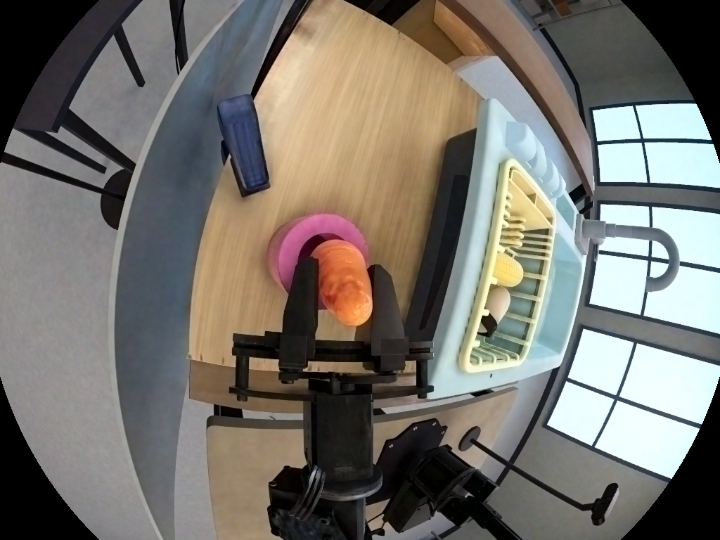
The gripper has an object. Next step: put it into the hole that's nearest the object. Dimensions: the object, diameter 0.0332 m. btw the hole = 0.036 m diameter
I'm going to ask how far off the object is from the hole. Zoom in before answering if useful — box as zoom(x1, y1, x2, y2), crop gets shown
zoom(260, 200, 430, 370)
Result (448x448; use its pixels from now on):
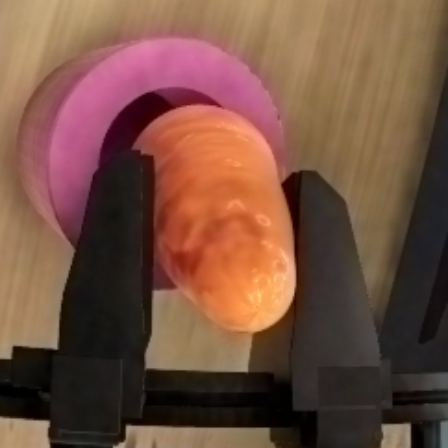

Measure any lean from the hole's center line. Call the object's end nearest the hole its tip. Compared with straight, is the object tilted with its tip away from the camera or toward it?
It's tilted with its tip away from the camera.

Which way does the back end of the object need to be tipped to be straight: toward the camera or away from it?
The back end needs to be tipped away from the camera.

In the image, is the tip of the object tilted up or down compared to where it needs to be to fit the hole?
up

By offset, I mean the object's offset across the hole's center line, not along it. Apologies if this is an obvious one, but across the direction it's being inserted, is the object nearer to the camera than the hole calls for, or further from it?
further

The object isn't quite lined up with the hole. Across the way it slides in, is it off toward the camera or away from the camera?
away

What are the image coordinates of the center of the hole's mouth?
(174, 165)

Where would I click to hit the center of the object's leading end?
(195, 171)

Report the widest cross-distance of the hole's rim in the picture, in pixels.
156

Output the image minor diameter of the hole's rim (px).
144

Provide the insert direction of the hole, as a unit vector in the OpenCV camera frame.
[-0.47, -0.13, 0.87]

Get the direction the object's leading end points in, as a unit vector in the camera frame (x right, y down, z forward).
[-0.24, -0.37, 0.90]

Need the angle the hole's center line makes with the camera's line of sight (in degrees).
22

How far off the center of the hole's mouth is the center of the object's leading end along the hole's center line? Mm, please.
6 mm

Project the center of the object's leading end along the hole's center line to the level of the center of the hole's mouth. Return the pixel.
(186, 168)

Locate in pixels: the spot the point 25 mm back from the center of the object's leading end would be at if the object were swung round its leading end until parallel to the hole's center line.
(246, 186)

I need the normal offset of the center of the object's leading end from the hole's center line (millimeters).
3
